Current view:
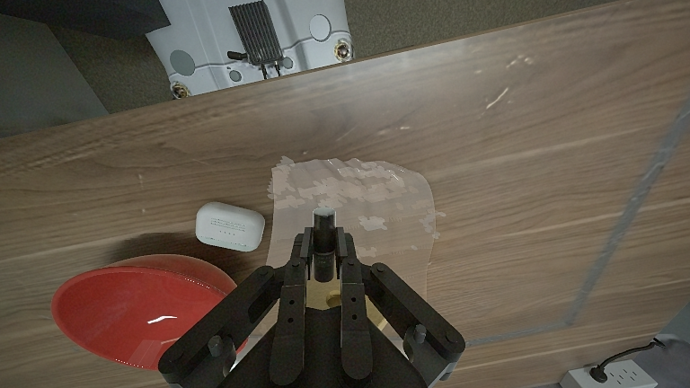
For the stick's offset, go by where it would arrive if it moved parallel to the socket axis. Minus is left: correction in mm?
12.6 mm

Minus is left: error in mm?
-12.6 mm

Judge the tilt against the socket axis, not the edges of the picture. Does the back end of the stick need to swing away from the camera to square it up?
No

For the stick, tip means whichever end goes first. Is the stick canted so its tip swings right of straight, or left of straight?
Right

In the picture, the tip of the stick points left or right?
right
